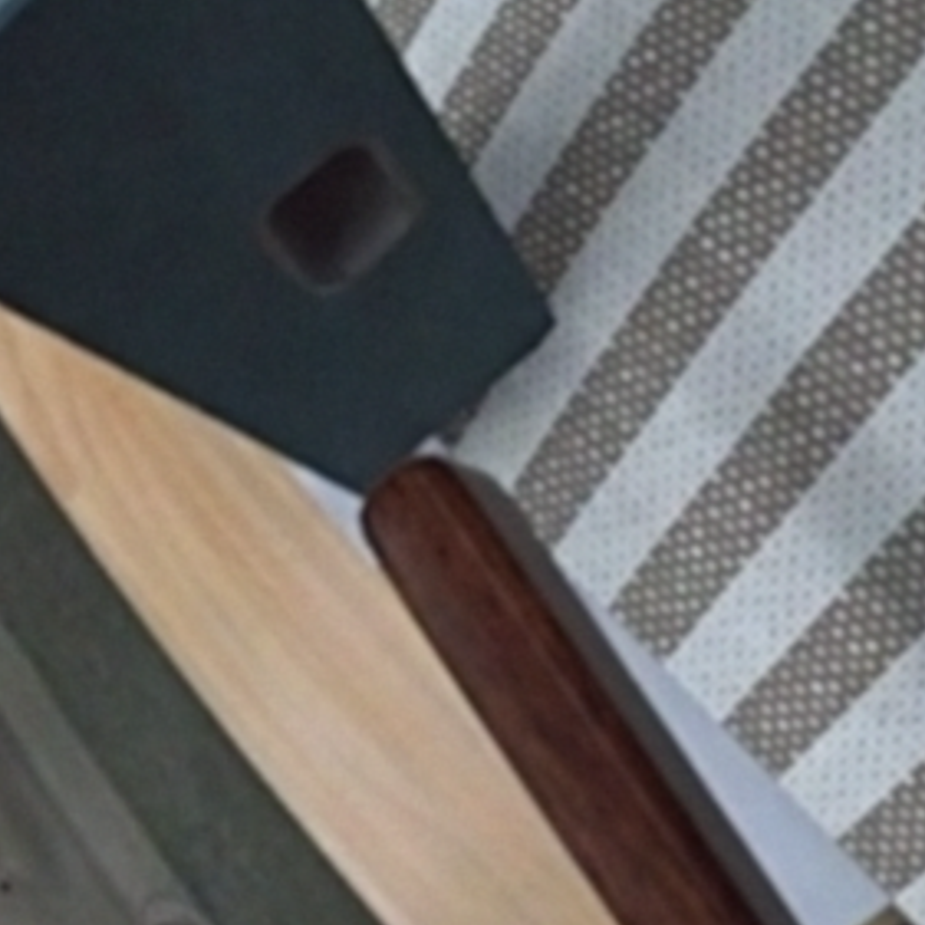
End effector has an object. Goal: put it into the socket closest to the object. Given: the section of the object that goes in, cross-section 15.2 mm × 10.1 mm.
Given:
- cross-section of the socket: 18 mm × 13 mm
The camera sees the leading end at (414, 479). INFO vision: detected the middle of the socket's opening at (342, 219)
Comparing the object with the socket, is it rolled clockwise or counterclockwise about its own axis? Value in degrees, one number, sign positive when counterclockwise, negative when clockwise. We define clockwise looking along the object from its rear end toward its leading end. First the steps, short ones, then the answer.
Across its leading end, its midline runs from (378, 510) to (451, 448)
Matched to the socket, that would run from (375, 509) to (454, 449)
So it's rolled about 9° counterclockwise
=> +9
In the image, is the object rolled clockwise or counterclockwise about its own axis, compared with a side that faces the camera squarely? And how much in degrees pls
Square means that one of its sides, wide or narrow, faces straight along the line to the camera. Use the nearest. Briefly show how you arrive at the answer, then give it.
Across its leading end, its midline runs from (378, 510) to (451, 448)
Square to the camera, that would run from (372, 507) to (456, 452)
So it's rolled about 18° counterclockwise
=> counterclockwise, 18°
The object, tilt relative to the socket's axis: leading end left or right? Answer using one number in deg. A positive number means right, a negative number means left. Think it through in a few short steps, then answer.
Leading end at (414, 479)
30 mm back along its center line: (608, 772)
If it were straight, that would be at (631, 756)
The difference has a component of 27.7 px left
At about 12.46 px/mm, that's 27.7 / 12.46 = 2.2 mm
Its rear end leans asin(2.2 / 30) = 4° that way, so its leading end points right
=> +4
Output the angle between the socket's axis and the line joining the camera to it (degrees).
54°
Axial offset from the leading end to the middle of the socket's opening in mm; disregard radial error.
26.8 mm
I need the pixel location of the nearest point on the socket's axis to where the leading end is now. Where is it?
(504, 412)
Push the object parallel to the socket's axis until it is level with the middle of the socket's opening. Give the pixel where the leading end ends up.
(260, 279)
